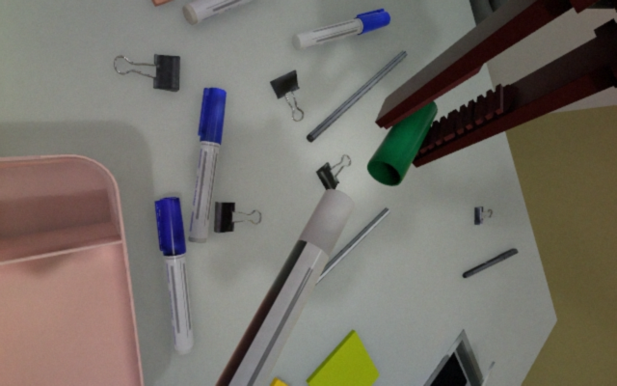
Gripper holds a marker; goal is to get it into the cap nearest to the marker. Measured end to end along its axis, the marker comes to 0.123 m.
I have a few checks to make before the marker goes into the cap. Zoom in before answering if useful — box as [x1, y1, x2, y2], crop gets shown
[260, 80, 480, 300]
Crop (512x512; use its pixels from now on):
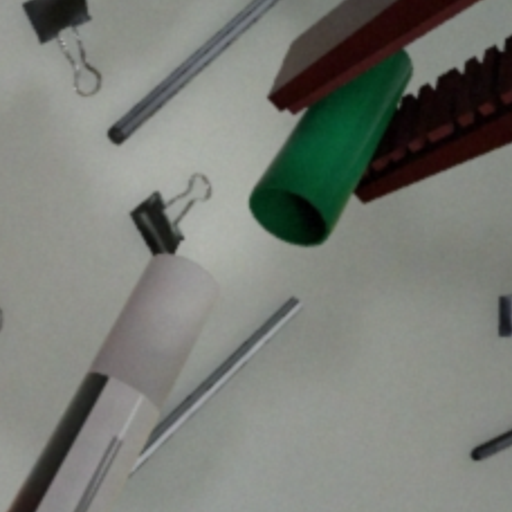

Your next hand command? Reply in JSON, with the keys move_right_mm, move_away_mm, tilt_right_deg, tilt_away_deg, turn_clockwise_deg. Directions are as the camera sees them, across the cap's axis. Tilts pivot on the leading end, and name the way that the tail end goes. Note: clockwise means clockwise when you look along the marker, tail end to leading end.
{"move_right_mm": 9.8, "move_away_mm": 0.5, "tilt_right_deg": -4, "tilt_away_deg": -2, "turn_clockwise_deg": 0}
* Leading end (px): (185, 275)
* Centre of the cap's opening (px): (288, 216)
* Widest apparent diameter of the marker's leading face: 79 px
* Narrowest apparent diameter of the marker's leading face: 34 px
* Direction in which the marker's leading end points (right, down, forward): [0.46, -0.79, 0.40]
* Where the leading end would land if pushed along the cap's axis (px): (242, 187)
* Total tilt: 4.3 degrees
